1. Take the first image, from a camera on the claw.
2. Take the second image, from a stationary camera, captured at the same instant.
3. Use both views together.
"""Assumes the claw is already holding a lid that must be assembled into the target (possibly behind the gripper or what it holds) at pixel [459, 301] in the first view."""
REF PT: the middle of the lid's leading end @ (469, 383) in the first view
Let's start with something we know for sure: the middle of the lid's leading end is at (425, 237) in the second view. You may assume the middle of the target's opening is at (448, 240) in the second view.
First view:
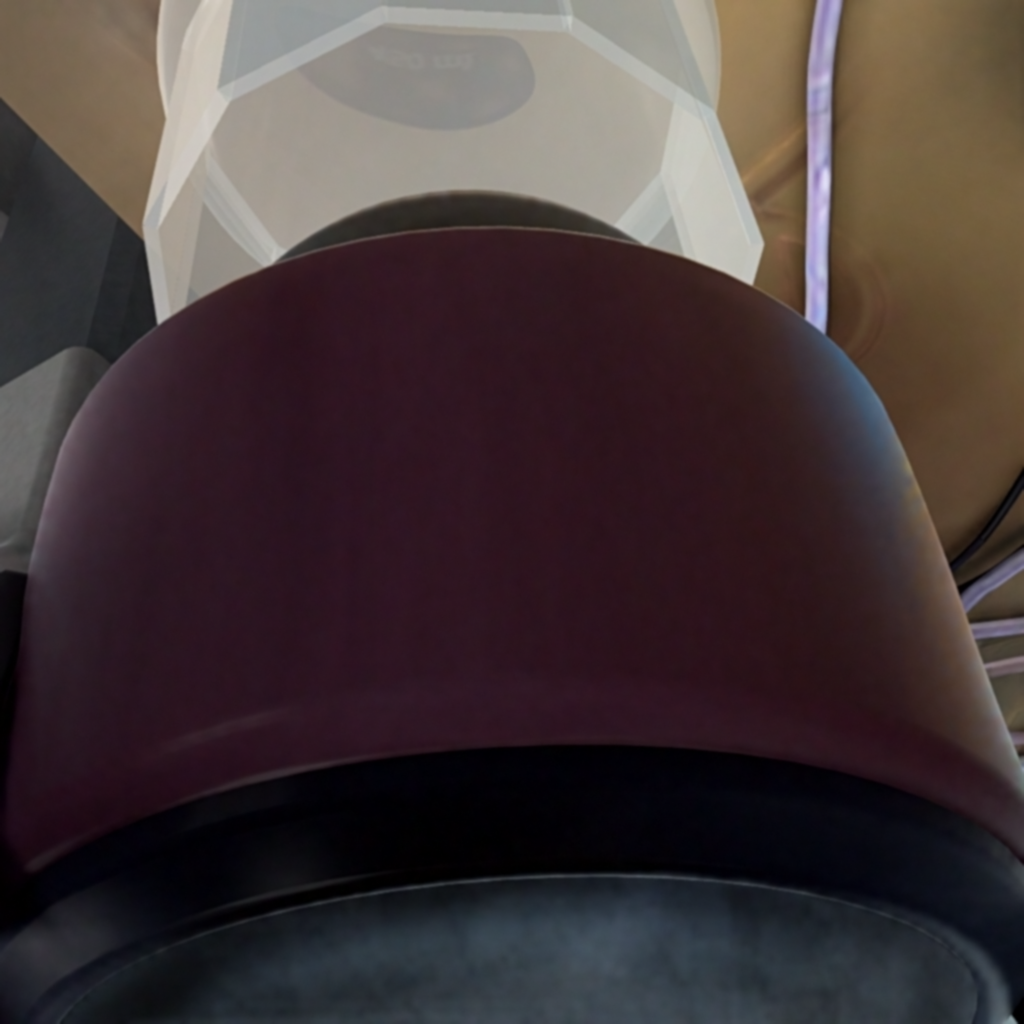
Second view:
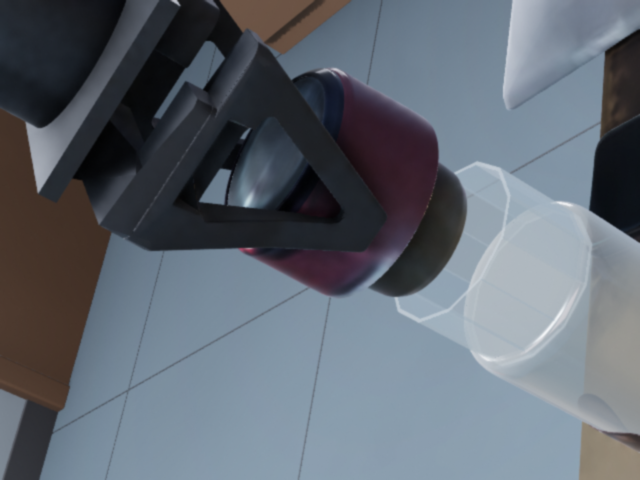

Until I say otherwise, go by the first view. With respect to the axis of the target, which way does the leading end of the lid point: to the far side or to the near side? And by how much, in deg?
0 degrees
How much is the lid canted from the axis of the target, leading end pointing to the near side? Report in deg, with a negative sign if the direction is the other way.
0
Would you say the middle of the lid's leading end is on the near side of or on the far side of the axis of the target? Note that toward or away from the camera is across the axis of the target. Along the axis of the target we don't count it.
Far side
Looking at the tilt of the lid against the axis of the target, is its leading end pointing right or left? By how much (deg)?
1 degree right
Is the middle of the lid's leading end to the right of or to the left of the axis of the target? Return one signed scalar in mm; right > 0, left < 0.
+0.4
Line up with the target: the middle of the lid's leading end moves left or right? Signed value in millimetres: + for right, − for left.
-0.4
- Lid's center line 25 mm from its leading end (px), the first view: (482, 581)
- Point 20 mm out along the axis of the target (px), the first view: (469, 437)
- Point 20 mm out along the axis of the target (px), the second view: (404, 215)
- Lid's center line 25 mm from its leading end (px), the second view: (368, 206)
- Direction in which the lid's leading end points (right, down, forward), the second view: [0.80, 0.42, 0.43]
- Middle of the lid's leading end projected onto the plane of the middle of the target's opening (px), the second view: (445, 248)
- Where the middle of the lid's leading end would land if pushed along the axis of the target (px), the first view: (464, 325)
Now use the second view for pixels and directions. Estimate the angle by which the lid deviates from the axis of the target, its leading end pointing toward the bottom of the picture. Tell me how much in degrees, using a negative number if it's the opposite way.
-1
